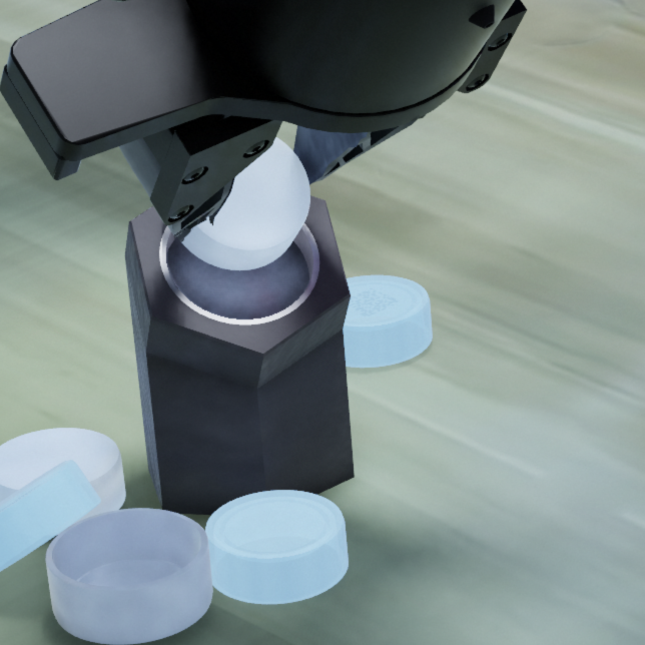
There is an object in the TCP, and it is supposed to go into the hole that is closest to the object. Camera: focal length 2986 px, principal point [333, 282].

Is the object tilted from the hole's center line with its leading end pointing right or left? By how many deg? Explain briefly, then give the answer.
Leading end at [233, 207]
10 mm back along its center line: [243, 190]
If it were straight, that would be at [237, 182]
The difference has a component of 7.0 px right
At about 4.3 px/mm, that's 7.0 / 4.3 = 1.6 mm
Its back end leans asin(1.6 / 10) = 9° that way, so its leading end points left
Answer: left, 9°
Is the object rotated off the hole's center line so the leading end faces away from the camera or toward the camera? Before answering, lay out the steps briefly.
Leading end at [233, 207]
10 mm back along its center line: [243, 190]
If it were straight, that would be at [237, 182]
The difference has a component of 6.2 px toward the camera
At about 3.47 px/mm, that's 6.2 / 3.47 = 1.8 mm
Its back end leans asin(1.8 / 10) = 10° that way, so its leading end points away from the camera
Answer: away
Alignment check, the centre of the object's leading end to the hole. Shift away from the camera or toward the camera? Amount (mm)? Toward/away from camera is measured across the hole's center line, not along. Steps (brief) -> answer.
Leading end at [233, 207], hole at [239, 257]
Gap along the axis ≈ 5.1 mm
Pushed straight in, it lands at [230, 219]
Its miss has a component of 35.5 px away from the camera
Scale that way ≈ 3.46 px/mm
Offset = 35.5 / 3.46 = 10.3 mm
Answer: toward, 10.3 mm
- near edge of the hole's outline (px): [229, 318]
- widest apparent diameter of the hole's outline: 148 px
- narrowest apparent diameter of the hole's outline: 121 px
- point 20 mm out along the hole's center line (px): [248, 208]
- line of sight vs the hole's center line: 35°
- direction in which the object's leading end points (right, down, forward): [-0.26, 0.36, 0.89]
